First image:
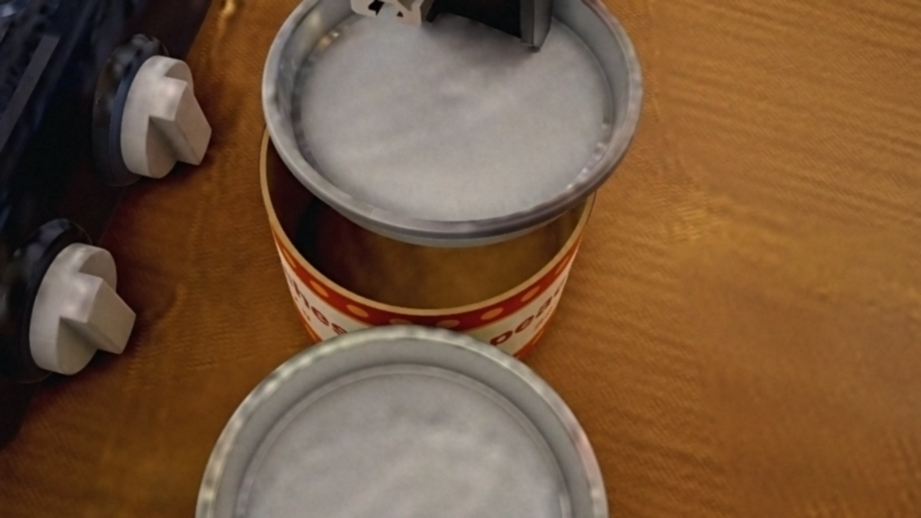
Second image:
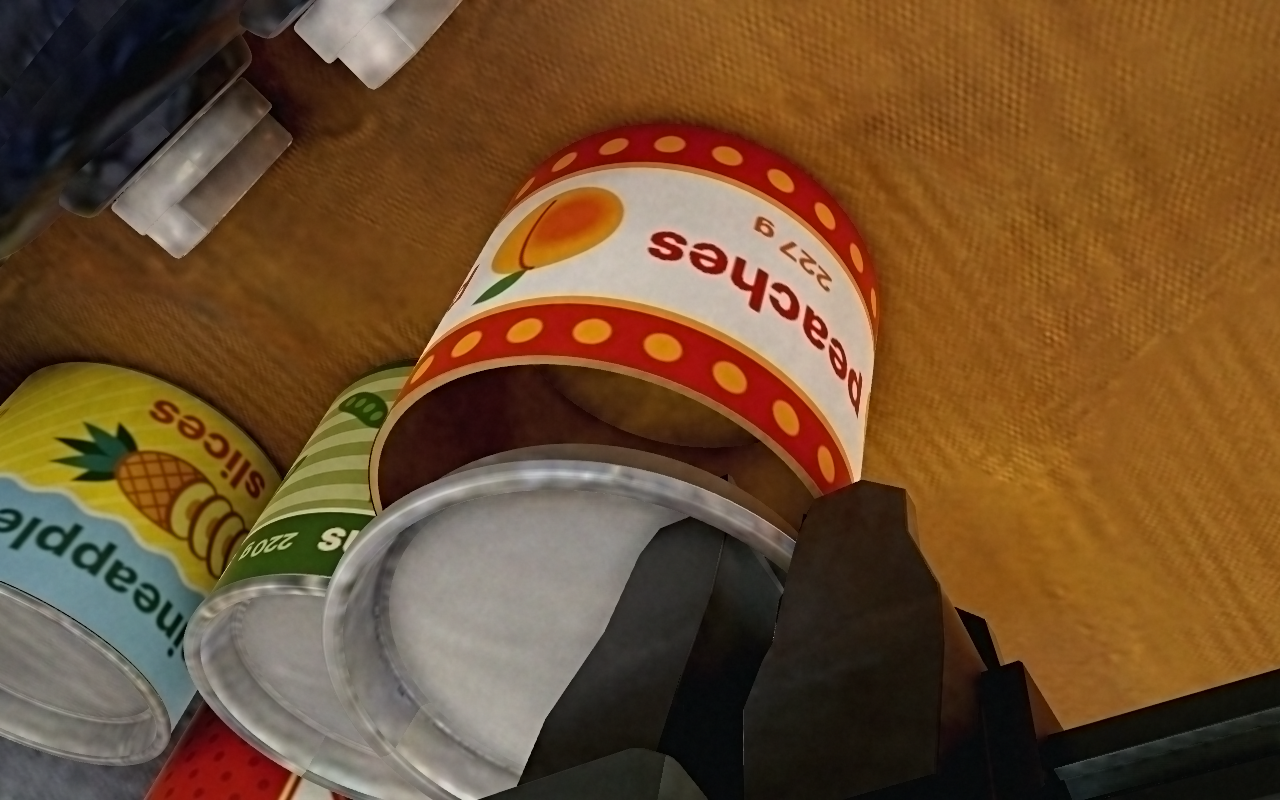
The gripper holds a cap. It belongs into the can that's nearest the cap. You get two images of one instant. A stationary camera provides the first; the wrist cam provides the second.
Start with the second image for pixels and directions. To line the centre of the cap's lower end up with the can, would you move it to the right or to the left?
Left
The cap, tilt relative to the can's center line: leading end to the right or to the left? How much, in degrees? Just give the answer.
Left, 3 deg
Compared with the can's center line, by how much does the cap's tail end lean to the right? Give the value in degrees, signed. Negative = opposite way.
3
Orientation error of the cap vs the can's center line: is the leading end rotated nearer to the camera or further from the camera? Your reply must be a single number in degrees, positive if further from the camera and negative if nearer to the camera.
10
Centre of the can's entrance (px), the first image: (429, 157)
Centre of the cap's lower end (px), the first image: (452, 111)
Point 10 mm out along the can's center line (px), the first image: (430, 132)
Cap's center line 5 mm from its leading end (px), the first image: (452, 92)
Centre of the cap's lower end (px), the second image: (606, 637)
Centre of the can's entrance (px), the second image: (600, 542)
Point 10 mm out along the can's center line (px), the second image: (580, 602)
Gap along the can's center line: 14.0 mm
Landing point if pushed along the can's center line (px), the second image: (633, 551)
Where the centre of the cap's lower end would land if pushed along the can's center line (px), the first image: (450, 148)
